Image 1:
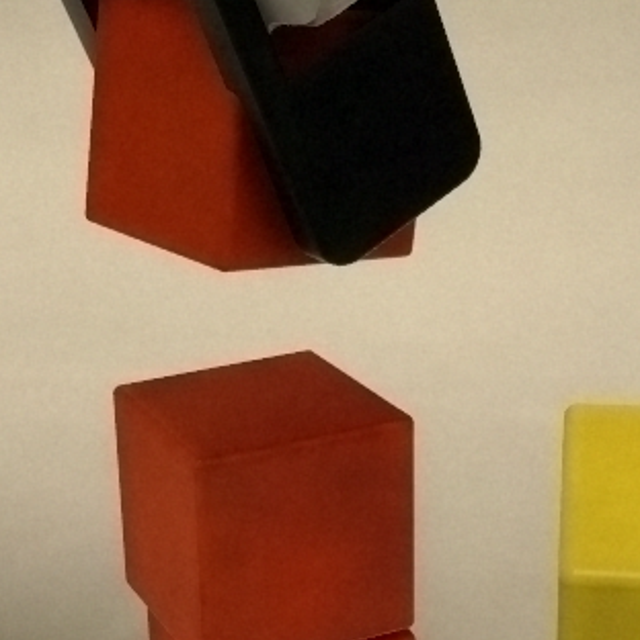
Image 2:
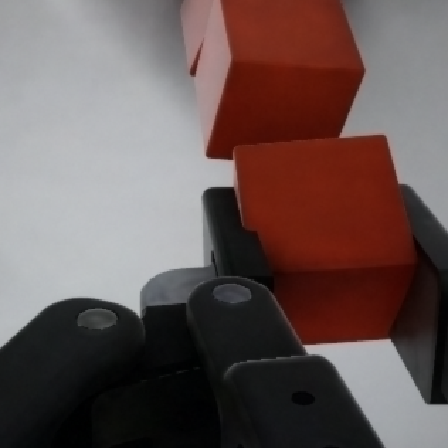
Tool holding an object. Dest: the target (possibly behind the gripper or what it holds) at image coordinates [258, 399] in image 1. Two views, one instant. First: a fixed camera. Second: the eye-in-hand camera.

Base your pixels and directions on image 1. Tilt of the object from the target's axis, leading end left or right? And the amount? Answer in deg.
7 deg left
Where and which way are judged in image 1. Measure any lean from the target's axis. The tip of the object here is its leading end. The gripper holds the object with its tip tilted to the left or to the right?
The tip is tilted to the left.
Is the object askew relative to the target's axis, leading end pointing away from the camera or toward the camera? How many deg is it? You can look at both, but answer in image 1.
4 deg toward
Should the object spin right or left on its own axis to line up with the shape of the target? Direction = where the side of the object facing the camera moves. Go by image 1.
left
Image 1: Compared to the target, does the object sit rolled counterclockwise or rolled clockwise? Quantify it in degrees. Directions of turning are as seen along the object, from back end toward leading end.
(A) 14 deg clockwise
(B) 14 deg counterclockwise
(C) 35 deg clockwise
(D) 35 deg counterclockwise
B
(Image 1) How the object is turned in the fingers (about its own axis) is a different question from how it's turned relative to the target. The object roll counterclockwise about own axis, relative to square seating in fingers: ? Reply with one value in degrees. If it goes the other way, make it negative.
5
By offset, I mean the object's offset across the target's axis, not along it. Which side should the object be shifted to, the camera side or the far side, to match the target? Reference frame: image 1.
The camera side, 0.7 mm.
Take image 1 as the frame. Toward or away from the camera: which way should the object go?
Toward the camera
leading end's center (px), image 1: (246, 239)
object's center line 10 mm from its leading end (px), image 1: (254, 146)
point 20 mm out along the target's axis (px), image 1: (251, 224)
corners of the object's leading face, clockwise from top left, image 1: (81, 220), (265, 209), (415, 258), (222, 275)
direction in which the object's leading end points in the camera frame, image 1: [-0.08, 0.96, 0.28]
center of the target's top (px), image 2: (283, 117)
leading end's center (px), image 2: (304, 183)
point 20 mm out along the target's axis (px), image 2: (300, 191)
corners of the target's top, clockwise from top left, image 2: (232, 57), (368, 70), (328, 169), (204, 160)
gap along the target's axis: 18.2 mm
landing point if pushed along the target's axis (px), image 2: (288, 116)
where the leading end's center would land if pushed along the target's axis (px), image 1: (252, 397)
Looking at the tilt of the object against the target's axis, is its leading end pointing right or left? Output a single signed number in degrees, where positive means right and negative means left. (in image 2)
3
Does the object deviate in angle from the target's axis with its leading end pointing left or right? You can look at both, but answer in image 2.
right
